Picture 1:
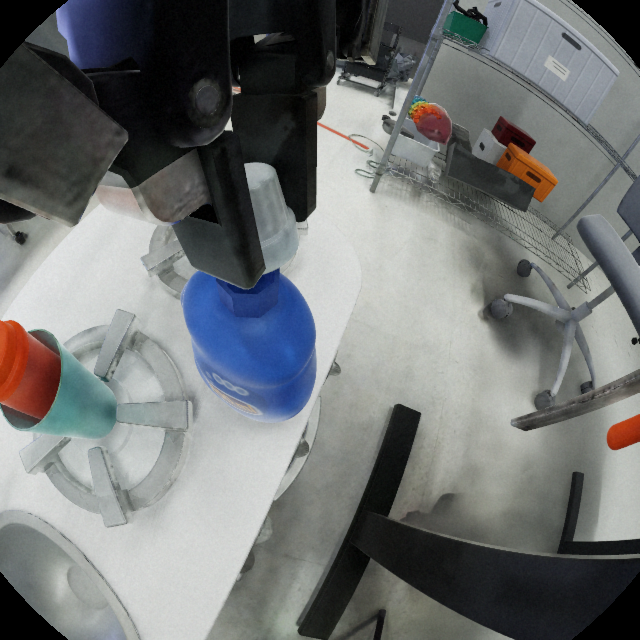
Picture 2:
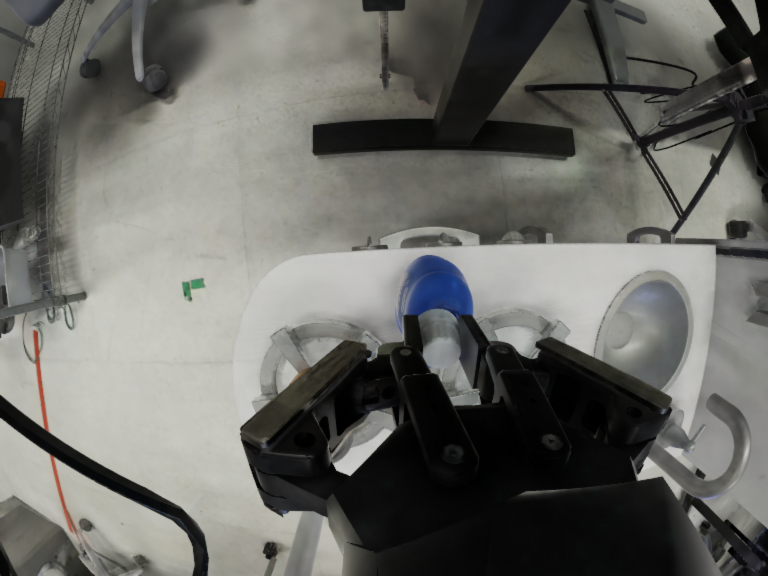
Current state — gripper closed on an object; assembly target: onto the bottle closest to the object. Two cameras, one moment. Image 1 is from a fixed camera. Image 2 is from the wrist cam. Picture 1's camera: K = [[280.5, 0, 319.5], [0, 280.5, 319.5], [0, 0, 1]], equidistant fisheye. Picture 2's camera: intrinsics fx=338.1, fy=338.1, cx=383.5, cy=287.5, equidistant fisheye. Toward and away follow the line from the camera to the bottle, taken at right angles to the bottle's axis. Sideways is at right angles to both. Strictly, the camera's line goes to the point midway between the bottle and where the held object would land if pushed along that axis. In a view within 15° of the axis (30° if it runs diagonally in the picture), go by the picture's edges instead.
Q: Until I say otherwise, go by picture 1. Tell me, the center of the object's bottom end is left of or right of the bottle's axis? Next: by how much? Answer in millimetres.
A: 2.9 mm right
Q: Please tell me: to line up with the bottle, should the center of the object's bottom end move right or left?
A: left
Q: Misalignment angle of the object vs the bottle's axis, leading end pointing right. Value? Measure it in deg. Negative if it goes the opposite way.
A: 14.6
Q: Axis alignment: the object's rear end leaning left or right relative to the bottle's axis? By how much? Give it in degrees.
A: 14.6° left
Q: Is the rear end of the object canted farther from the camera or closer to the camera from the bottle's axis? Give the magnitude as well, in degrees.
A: 8.7° farther
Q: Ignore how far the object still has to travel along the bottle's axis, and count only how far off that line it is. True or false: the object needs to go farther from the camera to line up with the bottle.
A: False
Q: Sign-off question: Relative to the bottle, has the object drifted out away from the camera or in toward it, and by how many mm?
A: Out away from the camera, 5.9 mm
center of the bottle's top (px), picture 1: (248, 271)
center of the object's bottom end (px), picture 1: (258, 247)
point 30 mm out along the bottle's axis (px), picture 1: (247, 185)
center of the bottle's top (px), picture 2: (446, 325)
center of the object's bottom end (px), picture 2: (435, 328)
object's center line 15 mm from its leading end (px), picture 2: (439, 344)
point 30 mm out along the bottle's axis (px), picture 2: (456, 340)
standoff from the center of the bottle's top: 3.6 mm
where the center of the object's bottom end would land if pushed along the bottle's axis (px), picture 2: (434, 327)
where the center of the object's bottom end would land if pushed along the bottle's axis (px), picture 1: (258, 255)
